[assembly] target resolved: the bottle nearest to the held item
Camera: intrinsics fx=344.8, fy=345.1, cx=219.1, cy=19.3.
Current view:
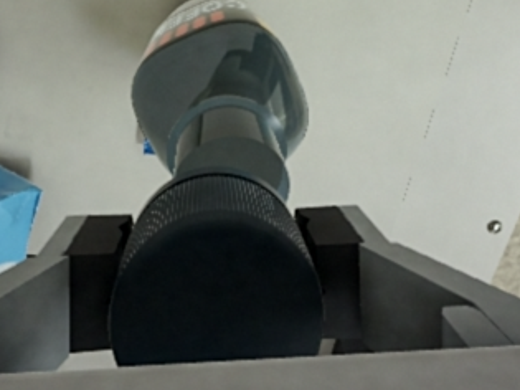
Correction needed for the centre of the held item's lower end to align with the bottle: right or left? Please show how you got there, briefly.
Leading end at (214, 252), bottle at (231, 189)
Gap along the axis ≈ 17.1 mm
Pushed straight on, it lands at (212, 197)
Its miss has a component of 19.8 px left
Scale that way ≈ 3.65 px/mm
Offset = 19.8 / 3.65 = 5.4 mm
Answer: Right
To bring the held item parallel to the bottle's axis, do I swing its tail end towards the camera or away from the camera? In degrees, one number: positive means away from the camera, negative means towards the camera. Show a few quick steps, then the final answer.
Leading end at (214, 252)
10 mm back along its center line: (216, 286)
If it were straight, that would be at (216, 297)
The difference has a component of 9.4 px towards the camera
At about 4.02 px/mm, that's 9.4 / 4.02 = 2.3 mm
Its tail end leans asin(2.3 / 10) = 13° that way, so its leading end points away from the camera
Answer: 13
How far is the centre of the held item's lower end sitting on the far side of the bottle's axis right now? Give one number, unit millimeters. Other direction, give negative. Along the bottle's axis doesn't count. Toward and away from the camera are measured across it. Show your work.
Leading end at (214, 252), bottle at (231, 189)
Gap along the axis ≈ 17.1 mm
Pushed straight on, it lands at (212, 197)
Its miss has a component of 6.0 px away from the camera
Scale that way ≈ 3.13 px/mm
Offset = 6.0 / 3.13 = 1.9 mm
Answer: 1.9
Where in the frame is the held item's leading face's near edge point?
(207, 166)
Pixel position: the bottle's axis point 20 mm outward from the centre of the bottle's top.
(239, 254)
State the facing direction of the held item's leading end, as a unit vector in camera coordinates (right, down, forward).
[-0.04, 0.01, 1.00]
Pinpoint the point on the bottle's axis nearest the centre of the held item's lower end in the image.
(238, 243)
